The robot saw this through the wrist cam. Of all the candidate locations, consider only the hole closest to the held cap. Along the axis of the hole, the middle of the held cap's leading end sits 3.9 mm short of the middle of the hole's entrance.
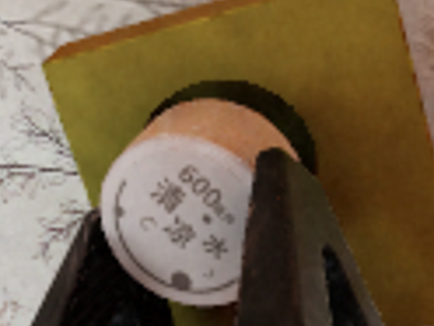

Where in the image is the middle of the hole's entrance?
(226, 166)
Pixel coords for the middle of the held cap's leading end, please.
(217, 184)
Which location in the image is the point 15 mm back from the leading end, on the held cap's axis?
(185, 225)
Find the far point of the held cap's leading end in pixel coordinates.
(200, 258)
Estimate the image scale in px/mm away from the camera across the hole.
5.6
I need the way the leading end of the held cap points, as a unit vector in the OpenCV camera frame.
[0.36, -0.24, 0.90]
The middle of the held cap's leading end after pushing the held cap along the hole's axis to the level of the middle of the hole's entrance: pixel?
(219, 175)
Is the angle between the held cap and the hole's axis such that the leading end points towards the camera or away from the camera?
Towards
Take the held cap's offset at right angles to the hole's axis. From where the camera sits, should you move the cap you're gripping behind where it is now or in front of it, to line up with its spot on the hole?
In front
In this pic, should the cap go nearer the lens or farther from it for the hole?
Nearer
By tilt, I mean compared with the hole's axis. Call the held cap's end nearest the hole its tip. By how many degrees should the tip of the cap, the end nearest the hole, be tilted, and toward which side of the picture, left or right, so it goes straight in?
12° to the left
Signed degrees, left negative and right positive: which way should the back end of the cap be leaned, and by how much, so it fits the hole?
+12°
